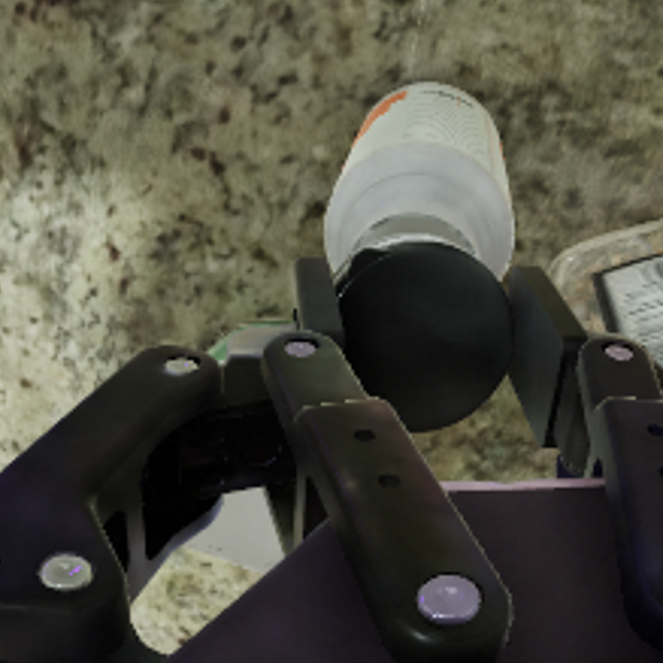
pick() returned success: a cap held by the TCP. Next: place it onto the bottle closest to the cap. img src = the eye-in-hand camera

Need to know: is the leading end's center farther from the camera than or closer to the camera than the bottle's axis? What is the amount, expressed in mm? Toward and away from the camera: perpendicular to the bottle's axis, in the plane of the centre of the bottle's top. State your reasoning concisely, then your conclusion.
Leading end at [409, 325], bottle at [413, 276]
Gap along the axis ≈ 18.5 mm
Pushed straight on, it lands at [414, 287]
Its miss has a component of 10.9 px farther from the camera
Scale that way ≈ 3.85 px/mm
Offset = 10.9 / 3.85 = 2.8 mm
Answer: farther, 2.8 mm
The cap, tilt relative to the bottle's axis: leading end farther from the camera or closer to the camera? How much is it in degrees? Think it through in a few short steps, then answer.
Leading end at [409, 325]
10 mm back along its center line: [416, 336]
If it were straight, that would be at [406, 348]
The difference has a component of 11.5 px closer to the camera
At about 4.25 px/mm, that's 11.5 / 4.25 = 2.7 mm
Its rear end leans asin(2.7 / 10) = 16° that way, so its leading end points farther from the camera
Answer: farther, 16°
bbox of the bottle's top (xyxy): [346, 212, 481, 335]
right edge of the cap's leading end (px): [499, 333]
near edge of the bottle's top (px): [421, 212]
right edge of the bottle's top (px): [480, 285]
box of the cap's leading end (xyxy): [317, 233, 499, 412]
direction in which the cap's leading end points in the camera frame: [0.01, -0.16, 0.99]
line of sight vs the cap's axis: 16°
